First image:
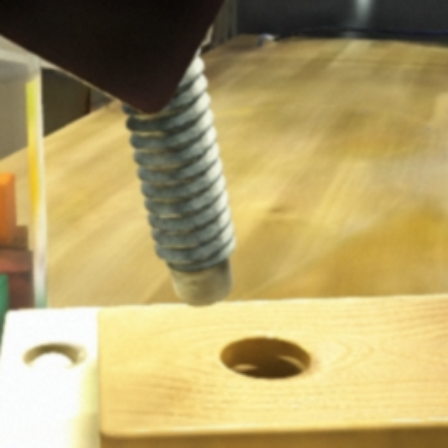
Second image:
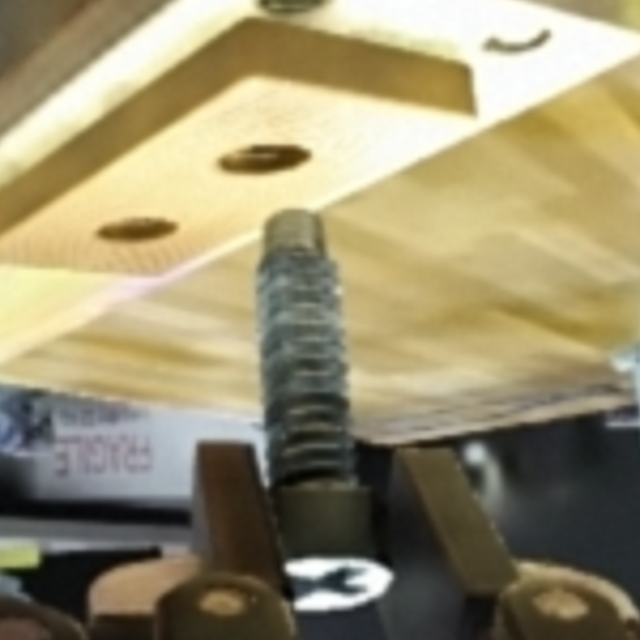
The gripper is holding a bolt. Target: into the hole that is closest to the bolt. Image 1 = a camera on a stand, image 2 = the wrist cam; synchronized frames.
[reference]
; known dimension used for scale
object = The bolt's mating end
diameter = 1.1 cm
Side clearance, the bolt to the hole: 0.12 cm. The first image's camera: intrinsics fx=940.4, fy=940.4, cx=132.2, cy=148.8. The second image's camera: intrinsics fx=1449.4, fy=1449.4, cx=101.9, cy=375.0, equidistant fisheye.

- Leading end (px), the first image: (205, 291)
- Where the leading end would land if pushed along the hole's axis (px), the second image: (283, 135)
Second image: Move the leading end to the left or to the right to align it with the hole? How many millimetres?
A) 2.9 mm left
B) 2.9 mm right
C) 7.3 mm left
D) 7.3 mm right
A
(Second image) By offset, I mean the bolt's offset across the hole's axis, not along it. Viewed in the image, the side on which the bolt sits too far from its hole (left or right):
Right
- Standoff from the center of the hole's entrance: 12.5 mm
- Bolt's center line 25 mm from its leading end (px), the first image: (172, 135)
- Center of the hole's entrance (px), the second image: (265, 160)
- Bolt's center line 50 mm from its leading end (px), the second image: (318, 578)
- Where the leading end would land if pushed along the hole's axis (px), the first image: (204, 370)
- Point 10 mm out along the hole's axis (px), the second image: (272, 227)
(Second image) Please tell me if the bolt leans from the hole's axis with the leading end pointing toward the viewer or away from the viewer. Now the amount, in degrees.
Away, 15.6°
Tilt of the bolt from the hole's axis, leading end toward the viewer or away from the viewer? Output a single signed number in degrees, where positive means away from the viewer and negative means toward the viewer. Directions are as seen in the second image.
15.6
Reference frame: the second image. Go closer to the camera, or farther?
Farther.
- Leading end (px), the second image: (292, 222)
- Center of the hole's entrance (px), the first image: (265, 356)
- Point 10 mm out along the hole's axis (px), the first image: (267, 294)
